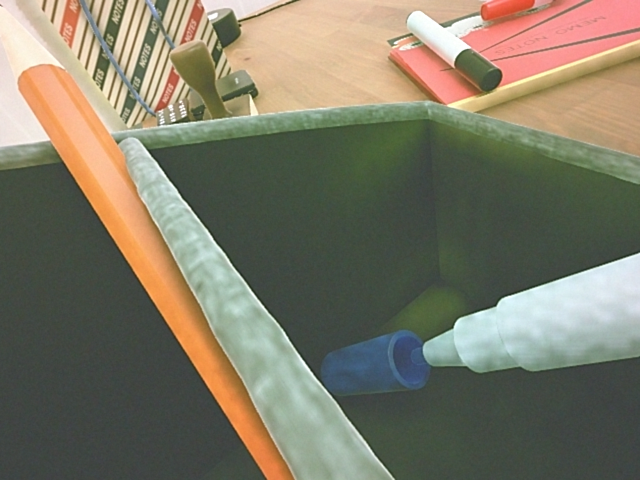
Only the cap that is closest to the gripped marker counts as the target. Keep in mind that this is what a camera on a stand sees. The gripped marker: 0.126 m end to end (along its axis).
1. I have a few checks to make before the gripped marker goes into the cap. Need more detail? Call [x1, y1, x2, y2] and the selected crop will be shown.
[350, 270, 500, 420]
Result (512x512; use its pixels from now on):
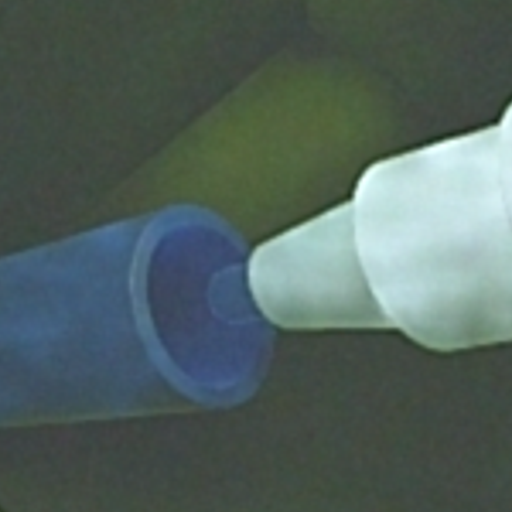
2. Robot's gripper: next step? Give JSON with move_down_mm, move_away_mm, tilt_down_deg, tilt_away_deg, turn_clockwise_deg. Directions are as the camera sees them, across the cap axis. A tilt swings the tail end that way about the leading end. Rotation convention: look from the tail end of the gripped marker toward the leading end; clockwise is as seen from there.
{"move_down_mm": 0.1, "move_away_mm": 0.4, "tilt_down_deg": 1, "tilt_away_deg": 0, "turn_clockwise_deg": 0}
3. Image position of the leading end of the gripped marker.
(220, 298)
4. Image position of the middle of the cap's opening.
(206, 302)
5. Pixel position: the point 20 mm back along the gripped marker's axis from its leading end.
(445, 246)
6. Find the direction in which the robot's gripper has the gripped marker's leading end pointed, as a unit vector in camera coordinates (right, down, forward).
[-0.52, 0.41, 0.75]
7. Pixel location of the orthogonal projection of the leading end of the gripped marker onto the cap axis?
(224, 299)
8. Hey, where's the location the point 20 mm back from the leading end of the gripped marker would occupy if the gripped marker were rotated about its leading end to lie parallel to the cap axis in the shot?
(449, 254)
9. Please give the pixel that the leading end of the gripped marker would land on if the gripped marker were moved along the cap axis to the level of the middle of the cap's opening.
(202, 302)
